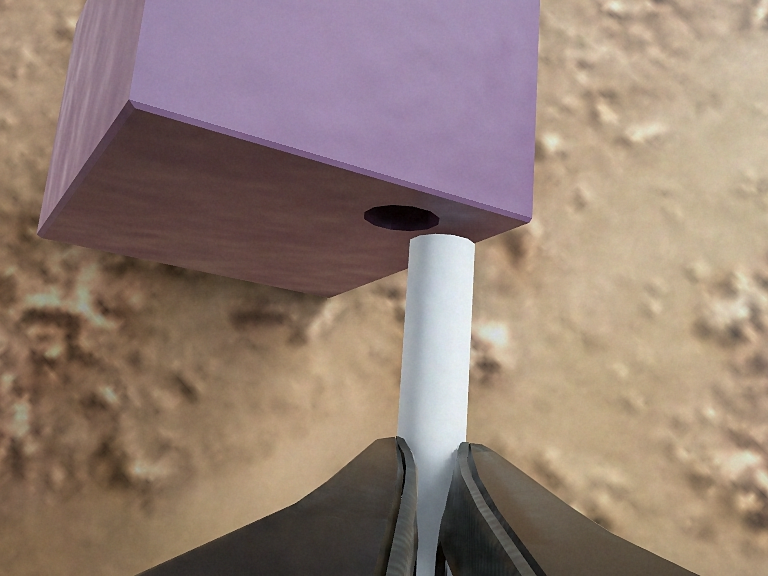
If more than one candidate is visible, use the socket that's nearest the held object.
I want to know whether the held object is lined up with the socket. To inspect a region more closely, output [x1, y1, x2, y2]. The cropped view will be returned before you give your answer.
[290, 120, 650, 480]
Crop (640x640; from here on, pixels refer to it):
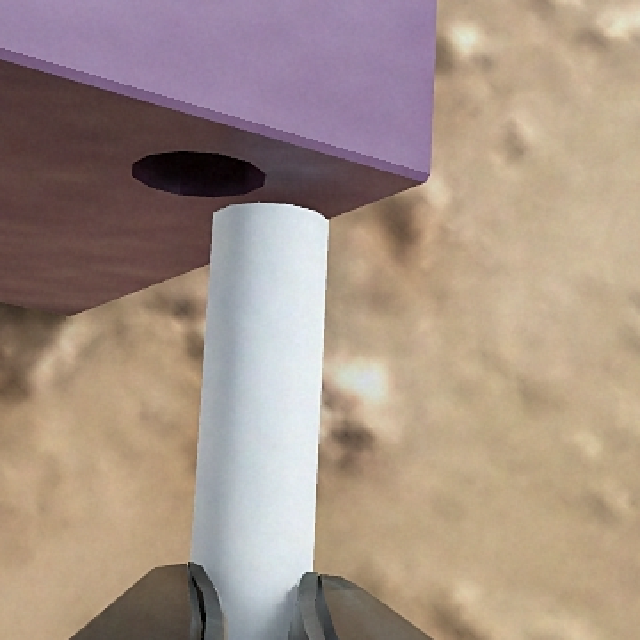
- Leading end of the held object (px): (270, 221)
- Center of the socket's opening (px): (198, 175)
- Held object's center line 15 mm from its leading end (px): (257, 439)
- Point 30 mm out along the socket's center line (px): (163, 623)
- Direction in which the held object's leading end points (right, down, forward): [0.07, -0.97, 0.25]
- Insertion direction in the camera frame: [0.08, -0.97, 0.25]
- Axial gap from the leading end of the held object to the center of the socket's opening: 0.28 cm
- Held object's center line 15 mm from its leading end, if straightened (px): (256, 439)
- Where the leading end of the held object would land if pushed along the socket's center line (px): (272, 181)

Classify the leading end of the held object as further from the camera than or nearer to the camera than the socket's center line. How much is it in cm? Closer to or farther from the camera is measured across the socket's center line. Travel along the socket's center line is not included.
0.03 cm further
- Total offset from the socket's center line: 0.51 cm
